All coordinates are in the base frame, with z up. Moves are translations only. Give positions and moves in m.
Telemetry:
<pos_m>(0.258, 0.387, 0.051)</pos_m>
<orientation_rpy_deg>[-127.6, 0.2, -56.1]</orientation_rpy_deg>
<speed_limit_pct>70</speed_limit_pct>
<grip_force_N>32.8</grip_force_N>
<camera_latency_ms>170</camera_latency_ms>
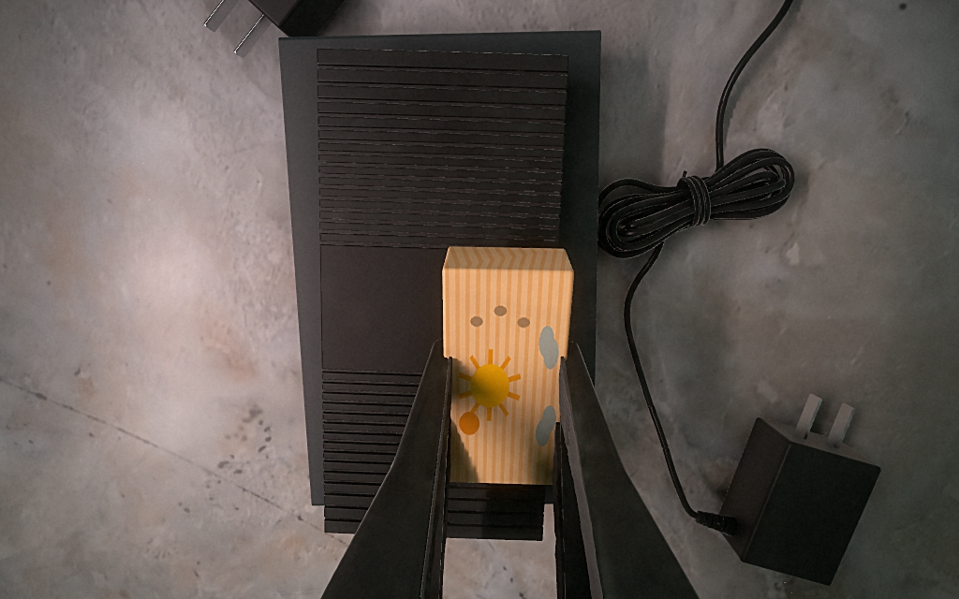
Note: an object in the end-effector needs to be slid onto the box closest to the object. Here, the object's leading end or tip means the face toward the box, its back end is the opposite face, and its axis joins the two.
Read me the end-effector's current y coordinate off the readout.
0.387
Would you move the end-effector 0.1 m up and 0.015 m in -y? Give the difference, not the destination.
(0.000, -0.015, 0.100)
